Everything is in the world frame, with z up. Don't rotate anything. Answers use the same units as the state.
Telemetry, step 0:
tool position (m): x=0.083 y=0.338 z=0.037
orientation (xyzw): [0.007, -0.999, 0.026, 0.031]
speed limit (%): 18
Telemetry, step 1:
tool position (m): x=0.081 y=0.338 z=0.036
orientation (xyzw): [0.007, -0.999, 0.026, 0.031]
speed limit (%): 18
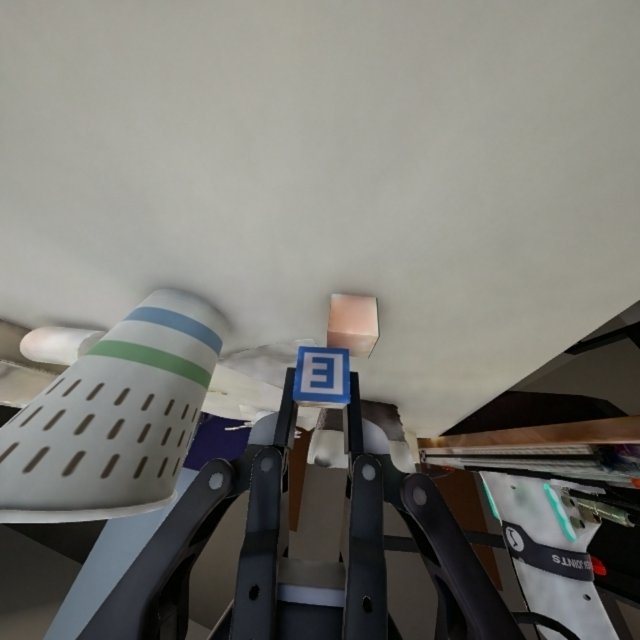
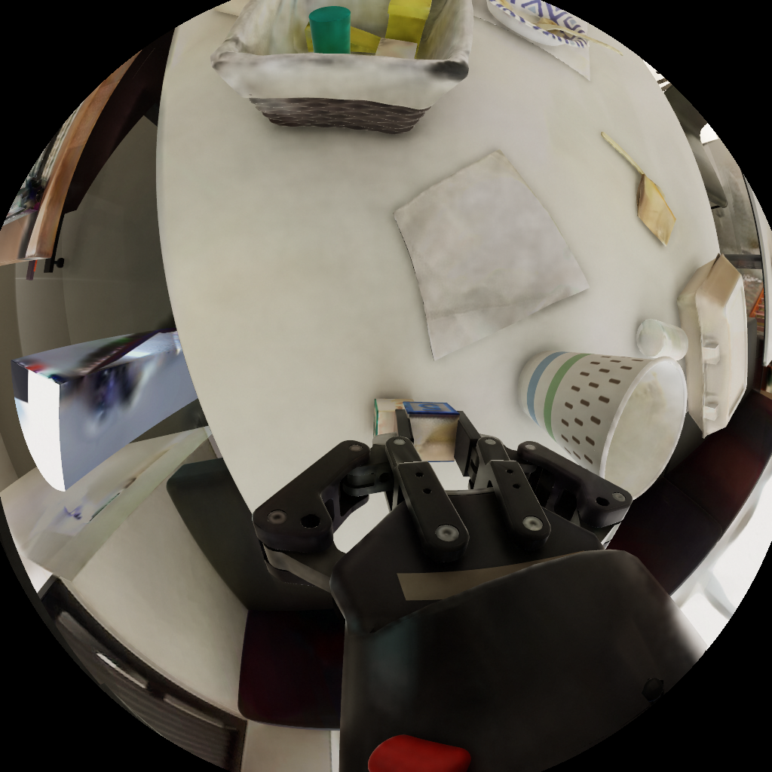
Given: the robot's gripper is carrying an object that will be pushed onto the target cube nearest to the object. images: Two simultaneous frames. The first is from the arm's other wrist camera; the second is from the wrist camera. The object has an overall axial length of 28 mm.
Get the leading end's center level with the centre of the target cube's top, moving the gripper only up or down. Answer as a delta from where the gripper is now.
x=0.000 y=0.000 z=-0.004
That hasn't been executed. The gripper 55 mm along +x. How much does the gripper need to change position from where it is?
x=0.055 y=0.000 z=0.000
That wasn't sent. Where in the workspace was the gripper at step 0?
x=0.083 y=0.338 z=0.037
